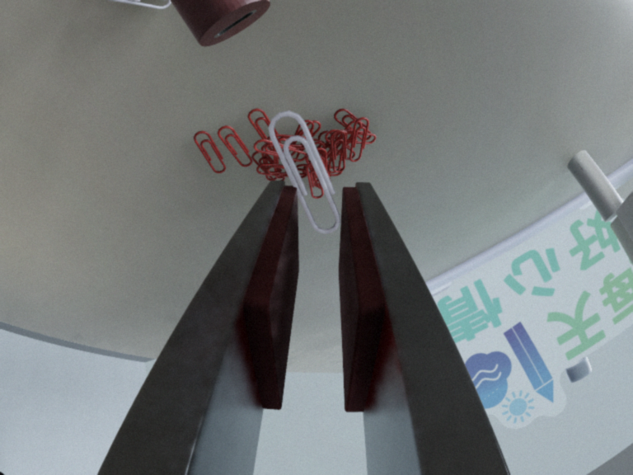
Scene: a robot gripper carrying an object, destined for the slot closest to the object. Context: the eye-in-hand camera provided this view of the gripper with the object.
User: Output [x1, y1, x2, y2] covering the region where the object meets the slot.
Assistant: [130, 0, 440, 310]
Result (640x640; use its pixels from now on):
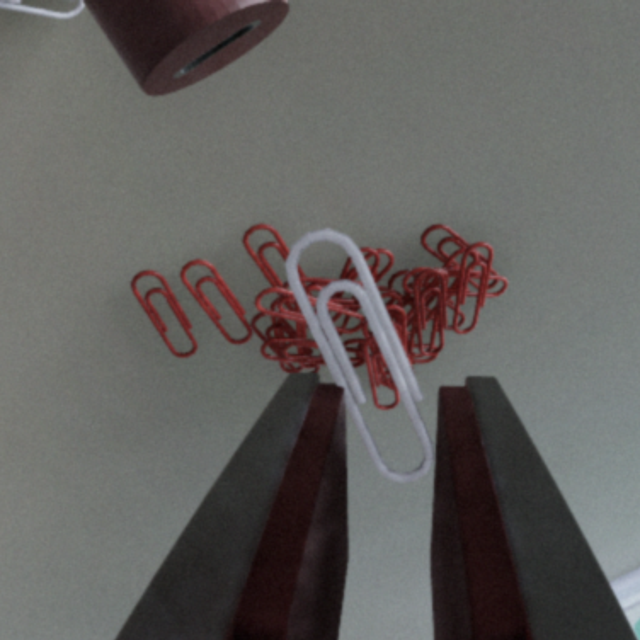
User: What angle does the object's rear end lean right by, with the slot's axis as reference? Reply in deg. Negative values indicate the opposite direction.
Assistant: -7.3
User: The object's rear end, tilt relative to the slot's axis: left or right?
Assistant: Left
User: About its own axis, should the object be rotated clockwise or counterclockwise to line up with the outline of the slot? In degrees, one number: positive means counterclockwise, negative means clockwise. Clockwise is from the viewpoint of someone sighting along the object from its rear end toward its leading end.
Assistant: -0.5
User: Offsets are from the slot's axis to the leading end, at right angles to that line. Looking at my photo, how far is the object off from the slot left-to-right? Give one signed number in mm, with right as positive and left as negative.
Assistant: -2.3 mm
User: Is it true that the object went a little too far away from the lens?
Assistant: No
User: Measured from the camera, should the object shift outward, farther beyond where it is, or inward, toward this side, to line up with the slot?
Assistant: Outward
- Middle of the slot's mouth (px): [216, 48]
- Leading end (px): [308, 231]
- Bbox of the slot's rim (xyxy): [181, 24, 253, 73]
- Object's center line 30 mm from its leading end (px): [419, 477]
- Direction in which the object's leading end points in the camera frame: [-0.39, -0.82, -0.42]
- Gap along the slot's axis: 22.5 mm
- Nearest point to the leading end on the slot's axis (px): [327, 219]
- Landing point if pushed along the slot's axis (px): [192, 54]
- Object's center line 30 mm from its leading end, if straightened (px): [449, 462]
